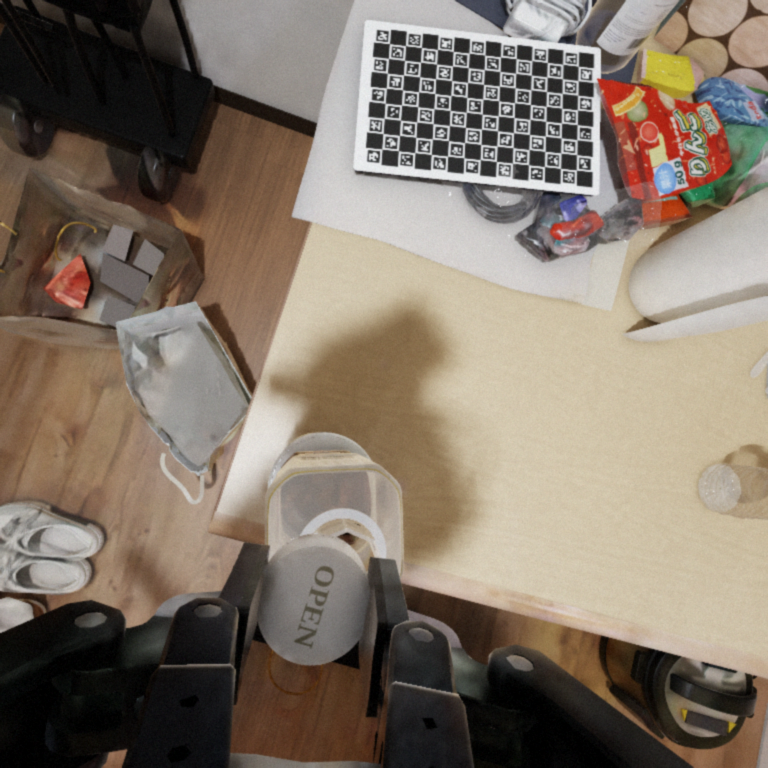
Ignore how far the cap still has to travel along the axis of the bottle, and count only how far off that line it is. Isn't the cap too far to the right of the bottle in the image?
No

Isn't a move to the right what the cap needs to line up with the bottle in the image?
Yes

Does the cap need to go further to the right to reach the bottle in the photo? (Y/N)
Y

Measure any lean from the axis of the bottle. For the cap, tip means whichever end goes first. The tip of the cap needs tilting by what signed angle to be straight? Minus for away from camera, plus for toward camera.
+4°

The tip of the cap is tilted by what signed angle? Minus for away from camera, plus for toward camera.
-4°

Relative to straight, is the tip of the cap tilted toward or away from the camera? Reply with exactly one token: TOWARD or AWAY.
AWAY
